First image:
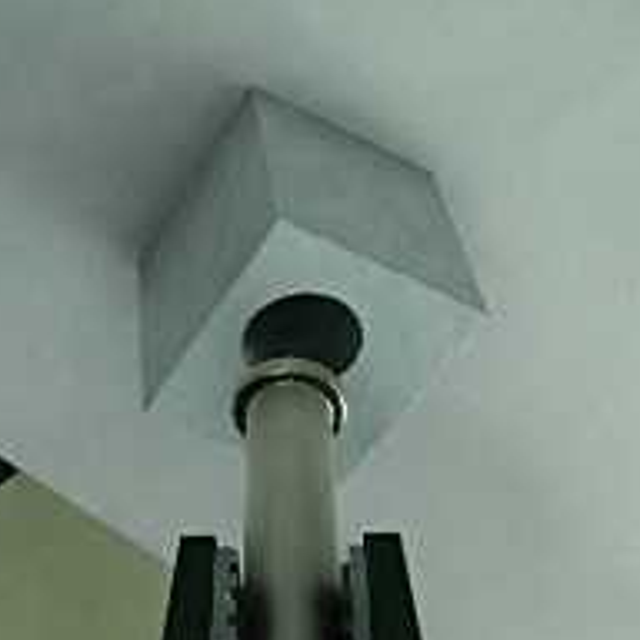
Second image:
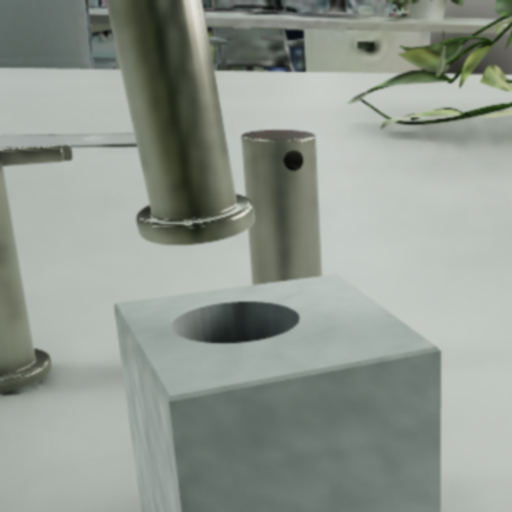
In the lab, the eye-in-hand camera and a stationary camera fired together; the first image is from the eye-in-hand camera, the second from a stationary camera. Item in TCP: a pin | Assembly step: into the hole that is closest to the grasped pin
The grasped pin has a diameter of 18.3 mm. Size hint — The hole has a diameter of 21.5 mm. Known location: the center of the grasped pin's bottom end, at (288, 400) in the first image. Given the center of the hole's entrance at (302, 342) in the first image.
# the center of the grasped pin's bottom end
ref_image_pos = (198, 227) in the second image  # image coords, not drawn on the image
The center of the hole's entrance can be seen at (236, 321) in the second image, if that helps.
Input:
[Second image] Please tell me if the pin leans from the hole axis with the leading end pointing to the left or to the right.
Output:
Right
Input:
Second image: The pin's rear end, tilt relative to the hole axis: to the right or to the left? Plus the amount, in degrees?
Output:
5° left
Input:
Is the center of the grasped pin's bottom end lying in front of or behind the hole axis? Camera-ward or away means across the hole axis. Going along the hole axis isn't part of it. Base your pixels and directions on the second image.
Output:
In front
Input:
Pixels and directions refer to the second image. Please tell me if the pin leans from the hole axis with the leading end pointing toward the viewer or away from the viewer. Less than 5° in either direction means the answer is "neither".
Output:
neither
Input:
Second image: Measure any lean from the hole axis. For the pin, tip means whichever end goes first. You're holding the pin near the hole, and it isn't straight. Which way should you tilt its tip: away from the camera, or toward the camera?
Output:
toward
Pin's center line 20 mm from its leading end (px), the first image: (289, 488)
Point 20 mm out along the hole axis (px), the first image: (317, 420)
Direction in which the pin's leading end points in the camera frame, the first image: [0.07, -0.62, 0.78]
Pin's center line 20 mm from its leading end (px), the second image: (175, 106)
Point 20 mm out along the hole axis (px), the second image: (227, 209)
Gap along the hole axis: 17.4 mm
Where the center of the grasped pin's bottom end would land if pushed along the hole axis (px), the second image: (208, 326)
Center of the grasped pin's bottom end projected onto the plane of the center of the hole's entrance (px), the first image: (277, 333)
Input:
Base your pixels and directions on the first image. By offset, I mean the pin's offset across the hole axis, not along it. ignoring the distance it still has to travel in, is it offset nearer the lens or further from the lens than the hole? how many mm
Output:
nearer the lens, 3.0 mm
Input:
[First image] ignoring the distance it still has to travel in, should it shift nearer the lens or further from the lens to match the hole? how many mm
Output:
further from the lens, 3.0 mm
